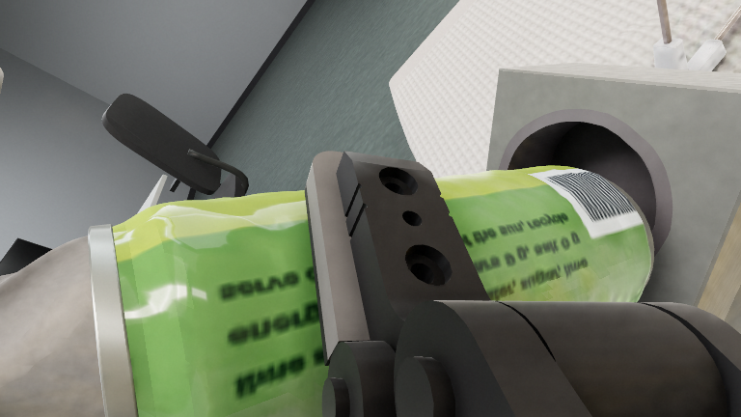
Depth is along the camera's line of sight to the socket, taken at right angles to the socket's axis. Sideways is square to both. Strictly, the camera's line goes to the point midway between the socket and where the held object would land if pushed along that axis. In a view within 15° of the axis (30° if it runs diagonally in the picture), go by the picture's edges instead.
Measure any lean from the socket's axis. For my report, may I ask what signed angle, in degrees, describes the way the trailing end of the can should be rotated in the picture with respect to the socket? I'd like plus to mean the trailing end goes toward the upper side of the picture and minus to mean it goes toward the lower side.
-5.8°

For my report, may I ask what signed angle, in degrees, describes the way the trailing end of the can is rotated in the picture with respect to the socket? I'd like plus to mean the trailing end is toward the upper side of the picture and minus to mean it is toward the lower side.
+5.8°

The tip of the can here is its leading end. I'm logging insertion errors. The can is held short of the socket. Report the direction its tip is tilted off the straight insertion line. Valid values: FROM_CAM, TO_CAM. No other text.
FROM_CAM

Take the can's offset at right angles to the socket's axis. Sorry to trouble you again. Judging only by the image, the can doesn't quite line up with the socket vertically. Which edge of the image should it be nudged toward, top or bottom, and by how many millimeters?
Top, 15.1 mm

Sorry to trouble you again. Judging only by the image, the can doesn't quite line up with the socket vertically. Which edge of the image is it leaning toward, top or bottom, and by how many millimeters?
Bottom, 15.1 mm

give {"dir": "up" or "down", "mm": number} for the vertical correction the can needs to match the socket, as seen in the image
{"dir": "up", "mm": 15.1}
